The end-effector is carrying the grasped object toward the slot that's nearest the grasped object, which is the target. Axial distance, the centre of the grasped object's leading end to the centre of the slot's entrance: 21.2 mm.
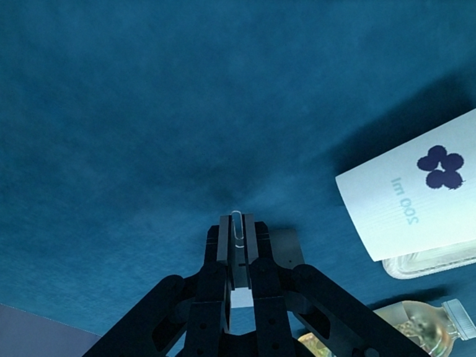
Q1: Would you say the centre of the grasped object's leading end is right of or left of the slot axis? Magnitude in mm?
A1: Left, 3.4 mm
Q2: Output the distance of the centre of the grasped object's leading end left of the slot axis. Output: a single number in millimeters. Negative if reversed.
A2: 3.4
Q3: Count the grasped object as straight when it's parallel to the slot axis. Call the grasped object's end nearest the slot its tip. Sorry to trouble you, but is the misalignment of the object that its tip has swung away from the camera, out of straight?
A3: No
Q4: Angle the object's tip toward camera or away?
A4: away
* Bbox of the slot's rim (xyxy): [238, 262, 251, 266]
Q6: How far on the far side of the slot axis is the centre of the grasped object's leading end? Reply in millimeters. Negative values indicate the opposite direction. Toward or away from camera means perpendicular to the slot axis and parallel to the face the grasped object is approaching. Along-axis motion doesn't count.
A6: -0.5
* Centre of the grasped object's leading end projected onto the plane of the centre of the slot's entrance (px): [239, 265]
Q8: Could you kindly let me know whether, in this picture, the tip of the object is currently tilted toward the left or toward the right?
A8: The tip is tilted toward the right.
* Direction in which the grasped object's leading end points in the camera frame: [0.10, 0.85, 0.51]
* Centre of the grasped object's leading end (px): [240, 247]
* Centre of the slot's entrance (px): [245, 264]
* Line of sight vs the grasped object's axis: 47°
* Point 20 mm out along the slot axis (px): [246, 248]
